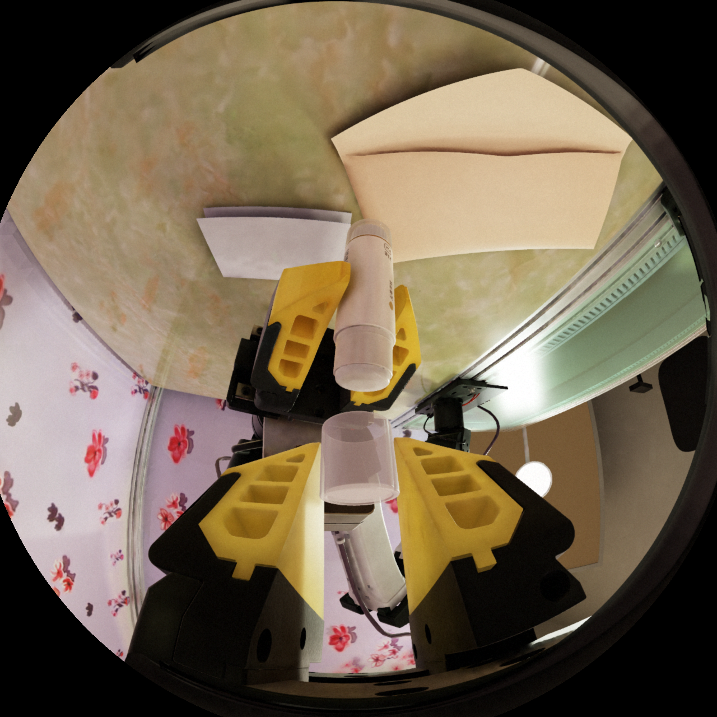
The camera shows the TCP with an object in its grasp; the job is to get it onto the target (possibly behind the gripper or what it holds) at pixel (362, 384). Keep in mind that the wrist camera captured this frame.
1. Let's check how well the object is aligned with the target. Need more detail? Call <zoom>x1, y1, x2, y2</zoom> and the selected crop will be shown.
<zoom>240, 320, 430, 510</zoom>
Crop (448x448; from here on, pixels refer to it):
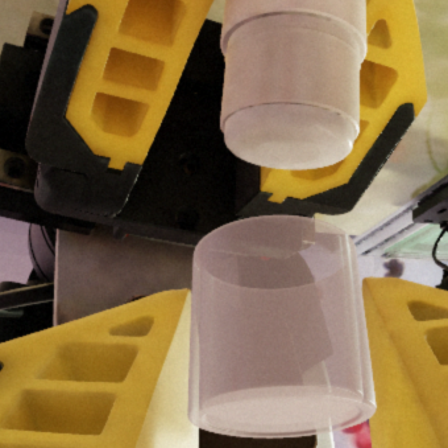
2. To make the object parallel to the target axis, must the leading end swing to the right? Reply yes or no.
Yes
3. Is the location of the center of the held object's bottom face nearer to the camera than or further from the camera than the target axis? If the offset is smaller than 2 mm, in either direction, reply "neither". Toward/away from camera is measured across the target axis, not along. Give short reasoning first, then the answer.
Leading end at x=274, y=256, target at x=289, y=152
Gap along the axis ≈ 15.8 mm
Pushed straight on, it lands at x=278, y=162
Its miss has a component of 9.7 px further from the camera
Scale that way ≈ 2.23 px/mm
Offset = 9.7 / 2.23 = 4.3 mm
Answer: Further
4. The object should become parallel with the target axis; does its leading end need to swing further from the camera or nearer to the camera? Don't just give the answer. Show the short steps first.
If it were straight, the object would be seen about 78° from end-on
It's seen about 62° from end-on
Its back end leans 78 - 62 = 16° nearer to the camera, so its leading end points further from the camera
Answer: Nearer
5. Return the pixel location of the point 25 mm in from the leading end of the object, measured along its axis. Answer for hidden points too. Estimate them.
x=282, y=412
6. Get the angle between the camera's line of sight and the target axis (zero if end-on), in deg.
68 deg
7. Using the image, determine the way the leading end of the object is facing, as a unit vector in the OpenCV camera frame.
[-0.04, -0.73, 0.69]
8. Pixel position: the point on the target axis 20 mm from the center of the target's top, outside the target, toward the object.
x=285, y=278
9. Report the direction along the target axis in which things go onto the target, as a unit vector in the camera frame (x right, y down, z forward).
[0.03, -0.89, 0.46]
